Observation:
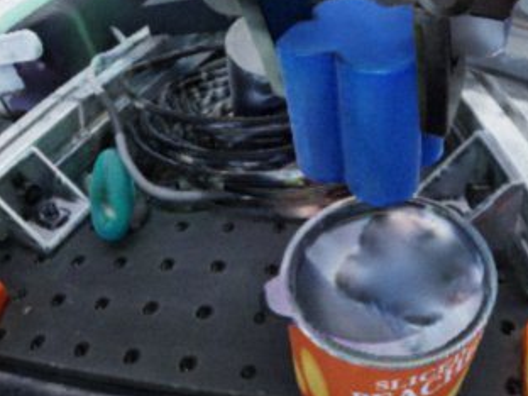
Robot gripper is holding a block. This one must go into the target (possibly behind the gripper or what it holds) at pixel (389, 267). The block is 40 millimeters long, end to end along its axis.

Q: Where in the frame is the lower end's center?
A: (371, 153)
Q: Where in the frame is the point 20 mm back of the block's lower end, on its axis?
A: (368, 95)
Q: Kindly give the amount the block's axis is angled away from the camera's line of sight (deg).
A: 50
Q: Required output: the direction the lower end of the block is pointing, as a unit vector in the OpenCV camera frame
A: [0.31, 0.64, 0.70]
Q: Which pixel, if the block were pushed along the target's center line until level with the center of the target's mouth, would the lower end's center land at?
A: (371, 210)
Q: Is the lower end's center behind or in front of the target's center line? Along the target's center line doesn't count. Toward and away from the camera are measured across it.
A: behind
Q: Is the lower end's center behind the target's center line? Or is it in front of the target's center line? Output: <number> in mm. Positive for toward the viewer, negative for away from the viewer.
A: -23
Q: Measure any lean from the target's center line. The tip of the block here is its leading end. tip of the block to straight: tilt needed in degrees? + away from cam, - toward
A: -2°
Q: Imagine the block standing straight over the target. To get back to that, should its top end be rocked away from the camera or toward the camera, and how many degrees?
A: Away from the camera, 2 degrees.
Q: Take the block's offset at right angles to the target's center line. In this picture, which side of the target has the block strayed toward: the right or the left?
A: It has strayed toward the left.
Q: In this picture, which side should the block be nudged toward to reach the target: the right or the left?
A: It should be nudged toward the right.
